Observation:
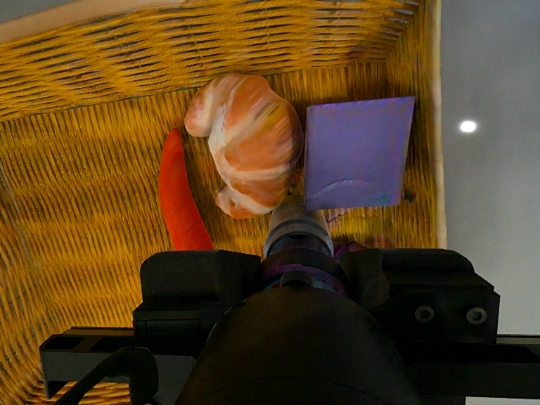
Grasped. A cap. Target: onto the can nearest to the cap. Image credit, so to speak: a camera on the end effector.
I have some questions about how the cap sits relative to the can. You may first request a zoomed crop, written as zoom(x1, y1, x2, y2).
zoom(230, 220, 380, 370)
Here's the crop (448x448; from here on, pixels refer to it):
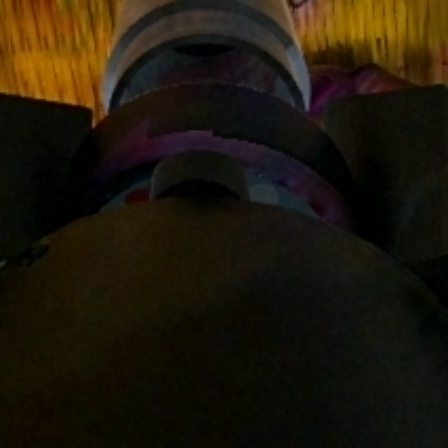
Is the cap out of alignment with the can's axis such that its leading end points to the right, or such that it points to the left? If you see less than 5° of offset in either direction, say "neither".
neither
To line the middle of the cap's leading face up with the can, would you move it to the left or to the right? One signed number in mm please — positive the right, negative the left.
0.3
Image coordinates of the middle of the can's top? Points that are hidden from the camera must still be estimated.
x=206, y=126
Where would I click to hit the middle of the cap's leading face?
x=207, y=209
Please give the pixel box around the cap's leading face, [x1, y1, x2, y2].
[63, 80, 356, 325]
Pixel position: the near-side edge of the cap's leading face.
x=203, y=80
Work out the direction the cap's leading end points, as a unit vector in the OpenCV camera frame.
[0.09, -0.34, 0.94]
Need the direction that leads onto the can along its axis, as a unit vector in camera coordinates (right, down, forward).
[0.08, -0.29, 0.95]
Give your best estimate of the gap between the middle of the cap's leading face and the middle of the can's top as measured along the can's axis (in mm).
28.5 mm
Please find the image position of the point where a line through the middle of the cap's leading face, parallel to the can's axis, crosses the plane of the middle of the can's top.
x=205, y=128
